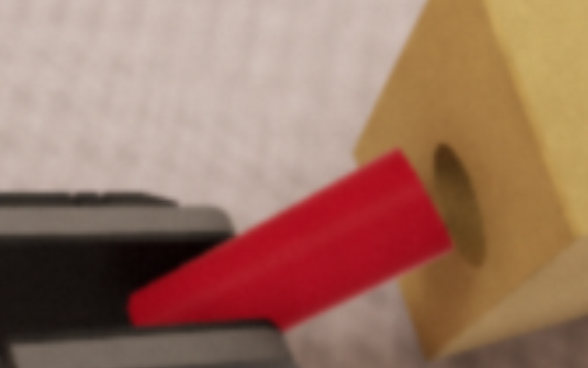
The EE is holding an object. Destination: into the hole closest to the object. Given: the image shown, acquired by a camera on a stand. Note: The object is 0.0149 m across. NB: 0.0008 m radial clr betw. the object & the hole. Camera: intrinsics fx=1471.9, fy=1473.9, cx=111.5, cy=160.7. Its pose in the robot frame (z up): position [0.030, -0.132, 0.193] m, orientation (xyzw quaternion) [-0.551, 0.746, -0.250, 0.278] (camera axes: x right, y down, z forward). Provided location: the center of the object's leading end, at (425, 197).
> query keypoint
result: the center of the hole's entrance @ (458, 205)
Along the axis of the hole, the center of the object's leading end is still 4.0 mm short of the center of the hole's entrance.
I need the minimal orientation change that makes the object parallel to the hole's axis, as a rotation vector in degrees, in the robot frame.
[16, 0, -2]

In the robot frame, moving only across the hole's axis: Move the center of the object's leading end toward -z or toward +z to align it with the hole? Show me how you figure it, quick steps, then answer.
Move toward the bottom of the picture ≈ 2.2 mm, along [-0.78, 0.00, -0.63]
Move further from the camera ≈ 0.8 mm, along [0.63, 0.00, -0.78]
z: 2.2 × -0.63 + 0.8 × -0.78 = -2.0 mm
Answer: -z

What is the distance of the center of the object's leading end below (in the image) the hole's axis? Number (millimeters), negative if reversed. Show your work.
Leading end at (425, 197), hole at (458, 205)
Gap along the axis ≈ 4.0 mm
Pushed straight in, it lands at (455, 189)
Its miss has a component of 16.9 px toward the top of the picture
Scale that way ≈ 7.84 px/mm
Offset = 16.9 / 7.84 = 2.2 mm
Answer: -2.2

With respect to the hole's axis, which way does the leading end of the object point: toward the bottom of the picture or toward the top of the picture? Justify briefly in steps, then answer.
Leading end at (425, 197)
30 mm back along its center line: (218, 306)
If it were straight, that would be at (200, 261)
The difference has a component of 48.0 px toward the bottom of the picture
At about 7.84 px/mm, that's 48.0 / 7.84 = 6.1 mm
Its rear end leans asin(6.1 / 30) = 12° that way, so its leading end points toward the top of the picture
Answer: Up

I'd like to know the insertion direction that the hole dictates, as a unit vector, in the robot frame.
[0.00, -1.00, 0.00]

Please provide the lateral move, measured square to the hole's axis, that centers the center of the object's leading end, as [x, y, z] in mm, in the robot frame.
[-1.2, 0.0, -2.0]

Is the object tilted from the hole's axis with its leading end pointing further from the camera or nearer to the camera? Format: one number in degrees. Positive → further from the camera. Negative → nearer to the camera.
-12

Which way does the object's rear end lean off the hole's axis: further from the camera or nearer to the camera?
Further
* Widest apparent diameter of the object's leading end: 118 px
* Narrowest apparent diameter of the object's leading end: 7 px
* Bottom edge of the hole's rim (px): (477, 268)
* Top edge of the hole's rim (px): (439, 143)
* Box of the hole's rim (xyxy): [433, 143, 485, 268]
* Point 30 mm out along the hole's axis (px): (235, 269)
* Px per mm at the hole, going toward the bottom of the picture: 7.8
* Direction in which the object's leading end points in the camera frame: [0.87, -0.47, -0.12]
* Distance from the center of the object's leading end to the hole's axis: 2.3 mm
